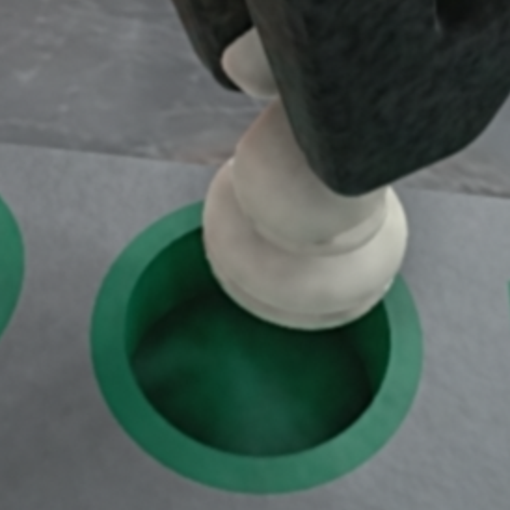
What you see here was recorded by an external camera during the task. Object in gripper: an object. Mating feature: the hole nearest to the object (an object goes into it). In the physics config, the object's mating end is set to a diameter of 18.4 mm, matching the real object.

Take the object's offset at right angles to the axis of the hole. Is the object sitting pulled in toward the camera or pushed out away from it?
Pushed out away from the camera, 6 mm.
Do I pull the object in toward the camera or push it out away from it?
Pull it in toward the camera, 6 mm.
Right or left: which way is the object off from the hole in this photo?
It's off to the right.
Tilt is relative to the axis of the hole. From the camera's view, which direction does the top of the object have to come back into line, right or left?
Left
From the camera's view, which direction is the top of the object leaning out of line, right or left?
Right
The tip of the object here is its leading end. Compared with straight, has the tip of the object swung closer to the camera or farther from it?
closer
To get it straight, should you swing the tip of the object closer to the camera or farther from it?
farther
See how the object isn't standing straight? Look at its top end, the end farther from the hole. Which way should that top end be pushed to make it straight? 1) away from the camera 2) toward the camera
2
